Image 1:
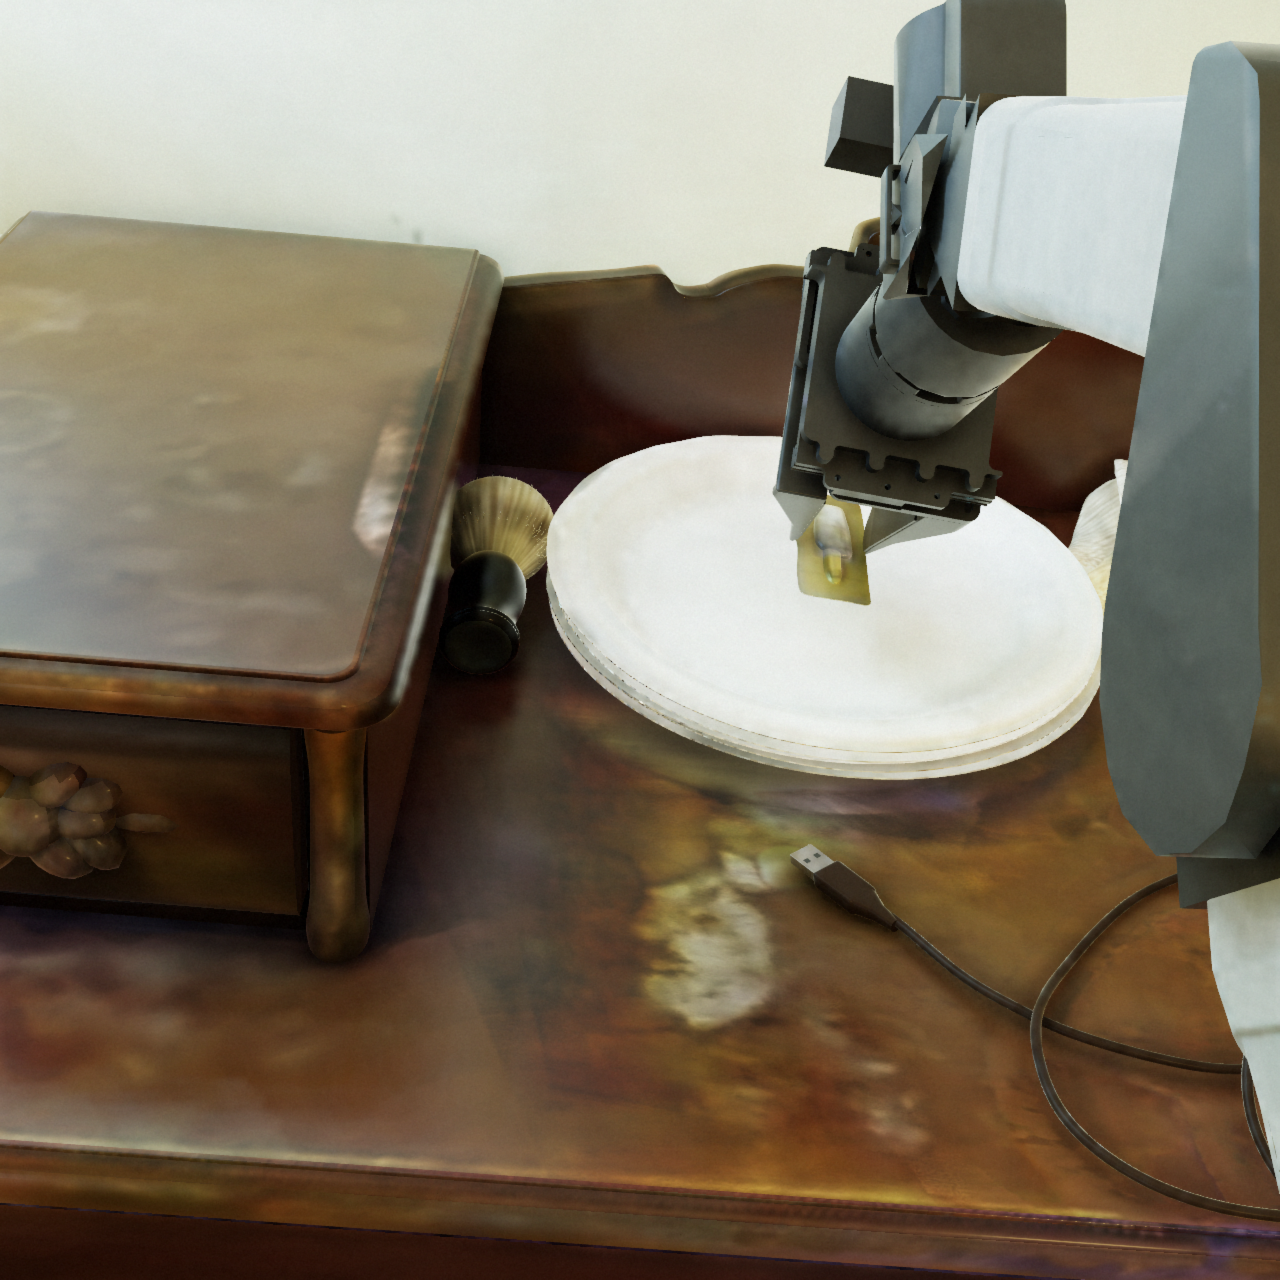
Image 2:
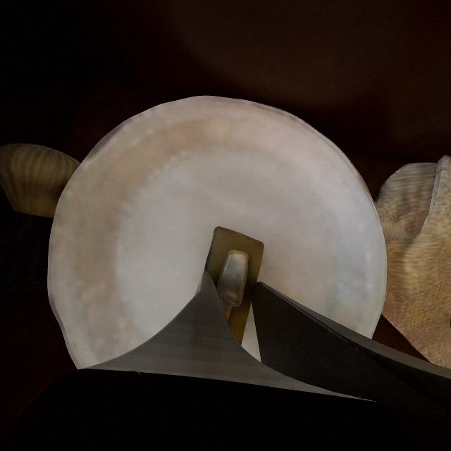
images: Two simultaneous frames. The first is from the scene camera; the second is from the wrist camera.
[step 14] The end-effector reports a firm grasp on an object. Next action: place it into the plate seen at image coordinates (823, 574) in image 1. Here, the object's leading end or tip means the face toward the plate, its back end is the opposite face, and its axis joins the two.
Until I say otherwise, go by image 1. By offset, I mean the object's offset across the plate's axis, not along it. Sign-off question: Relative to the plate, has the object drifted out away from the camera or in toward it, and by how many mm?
In toward the camera, 17.5 mm
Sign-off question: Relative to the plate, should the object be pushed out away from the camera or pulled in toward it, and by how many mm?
Out away from the camera, 17.5 mm
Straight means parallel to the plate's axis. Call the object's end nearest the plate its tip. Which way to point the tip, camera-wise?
Toward the camera.
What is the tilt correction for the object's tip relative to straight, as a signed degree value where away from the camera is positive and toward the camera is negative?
-7.2°
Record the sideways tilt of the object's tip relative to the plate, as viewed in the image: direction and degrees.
Left, 8.0°
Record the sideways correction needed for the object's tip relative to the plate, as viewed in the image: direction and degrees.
Right, 8.0°
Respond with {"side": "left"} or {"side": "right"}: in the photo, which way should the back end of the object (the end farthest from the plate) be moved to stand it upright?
{"side": "left"}
